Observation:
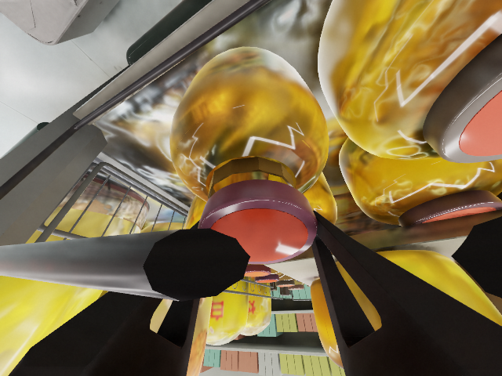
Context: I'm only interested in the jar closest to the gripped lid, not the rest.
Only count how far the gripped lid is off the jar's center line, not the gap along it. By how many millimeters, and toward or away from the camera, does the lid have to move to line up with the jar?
3 mm toward the camera.

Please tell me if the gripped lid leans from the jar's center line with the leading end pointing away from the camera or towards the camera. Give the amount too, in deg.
away, 11 degrees

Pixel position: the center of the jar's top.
(252, 199)

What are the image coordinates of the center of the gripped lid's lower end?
(257, 220)

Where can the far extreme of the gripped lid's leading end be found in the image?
(258, 247)

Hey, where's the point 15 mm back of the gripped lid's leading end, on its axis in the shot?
(258, 240)

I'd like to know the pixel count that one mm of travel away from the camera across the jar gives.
0.8

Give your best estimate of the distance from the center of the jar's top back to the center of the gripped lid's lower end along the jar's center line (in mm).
15 mm

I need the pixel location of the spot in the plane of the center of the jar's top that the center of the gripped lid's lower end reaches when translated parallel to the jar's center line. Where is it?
(256, 201)
